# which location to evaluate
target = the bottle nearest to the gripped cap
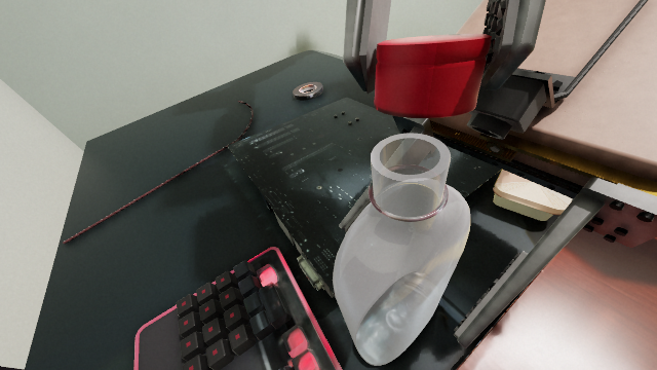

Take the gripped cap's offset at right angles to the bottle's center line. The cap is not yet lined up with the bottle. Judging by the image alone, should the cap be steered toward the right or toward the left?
Toward the left
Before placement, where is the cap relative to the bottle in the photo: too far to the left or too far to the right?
It's too far to the right.
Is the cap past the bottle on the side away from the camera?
Yes
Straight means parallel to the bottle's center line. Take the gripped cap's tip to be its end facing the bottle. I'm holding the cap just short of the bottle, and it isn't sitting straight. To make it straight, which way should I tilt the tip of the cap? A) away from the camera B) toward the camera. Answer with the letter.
A
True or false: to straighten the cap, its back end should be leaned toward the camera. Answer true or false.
true
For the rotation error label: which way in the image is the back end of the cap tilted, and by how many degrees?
Right, 3°
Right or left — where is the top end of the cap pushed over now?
It is pushed over to the right.
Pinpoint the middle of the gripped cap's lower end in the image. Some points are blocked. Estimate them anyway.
[421, 103]
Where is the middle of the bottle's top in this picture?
[408, 154]
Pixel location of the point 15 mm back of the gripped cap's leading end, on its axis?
[428, 49]
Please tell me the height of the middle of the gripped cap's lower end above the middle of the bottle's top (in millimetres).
12.2 mm
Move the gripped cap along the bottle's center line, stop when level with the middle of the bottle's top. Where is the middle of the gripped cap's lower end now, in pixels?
[418, 135]
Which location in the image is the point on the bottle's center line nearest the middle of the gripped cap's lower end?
[410, 122]
